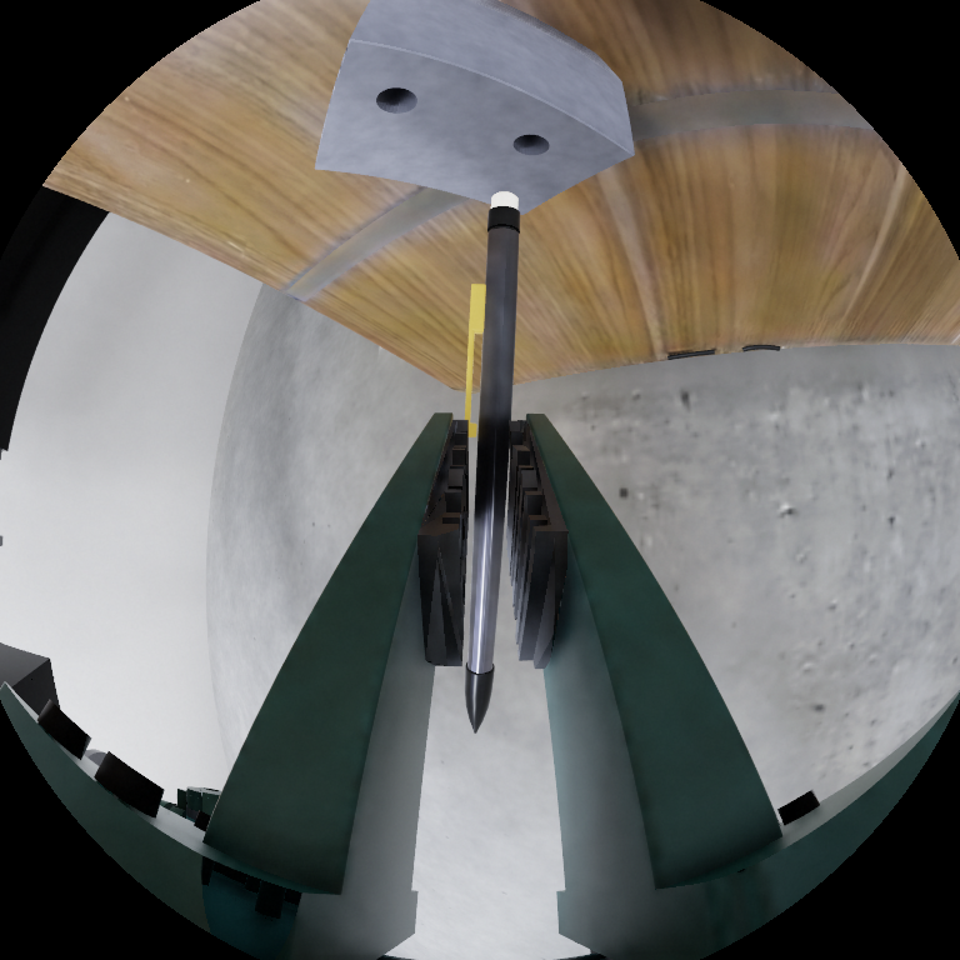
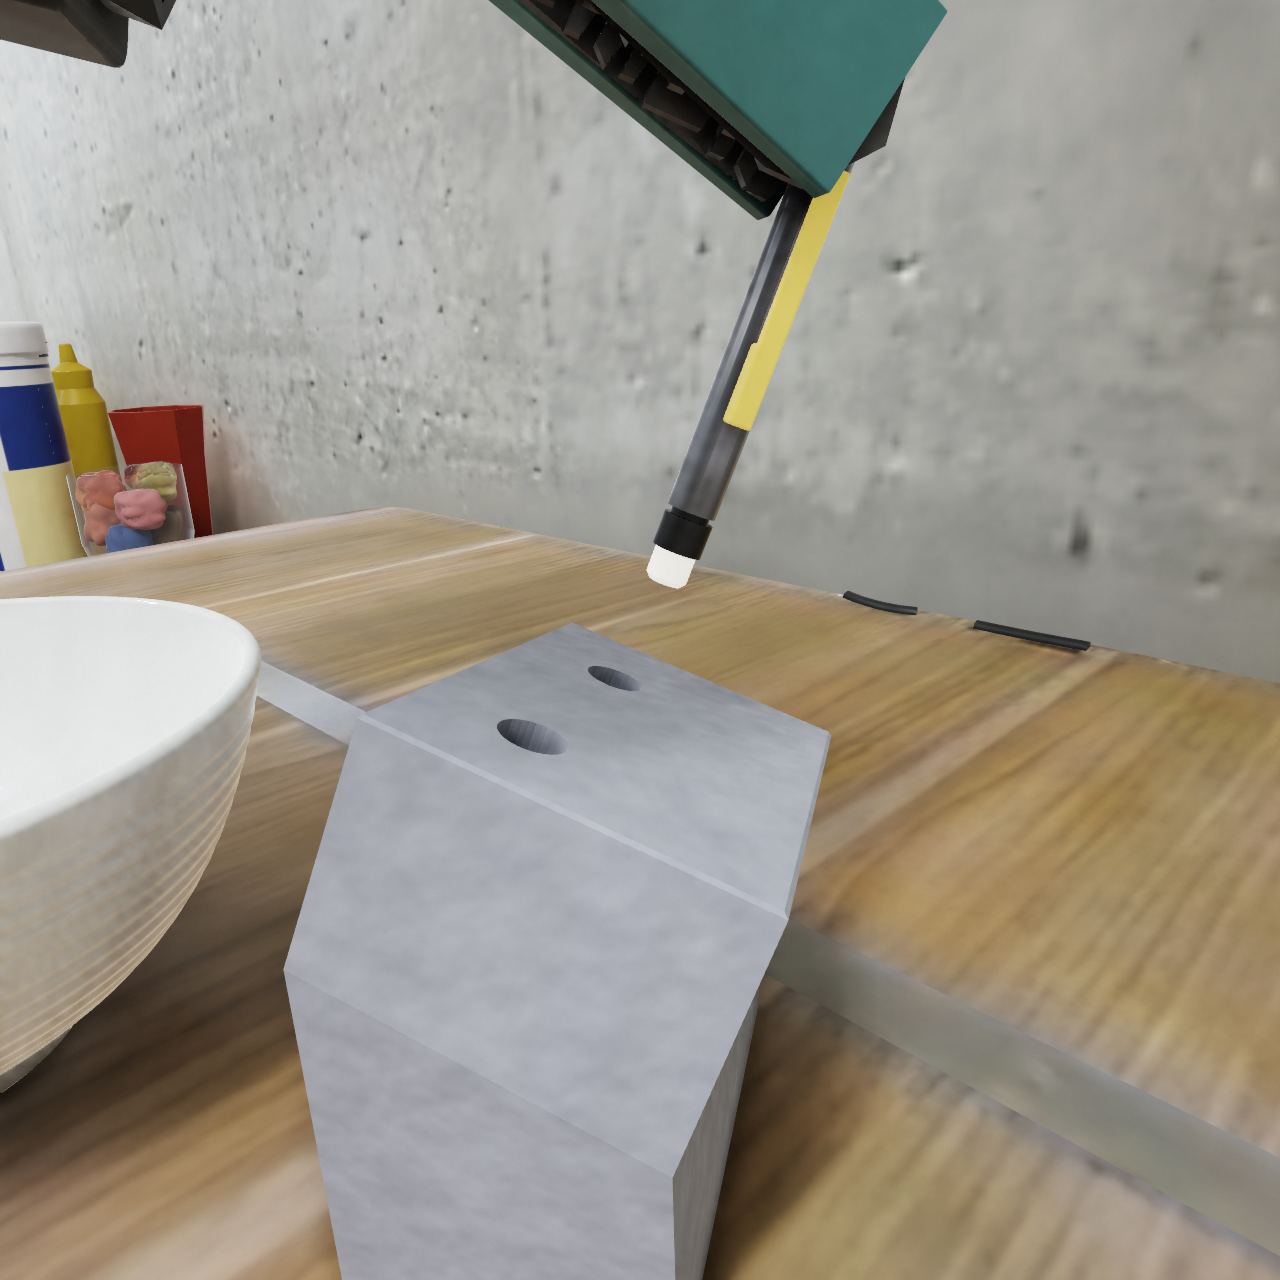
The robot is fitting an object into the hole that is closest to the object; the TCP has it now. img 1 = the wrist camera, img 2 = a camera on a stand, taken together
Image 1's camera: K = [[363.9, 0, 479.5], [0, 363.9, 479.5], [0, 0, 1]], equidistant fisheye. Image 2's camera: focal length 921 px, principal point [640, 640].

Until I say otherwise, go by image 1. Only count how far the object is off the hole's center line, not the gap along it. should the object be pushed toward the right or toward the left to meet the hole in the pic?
toward the right
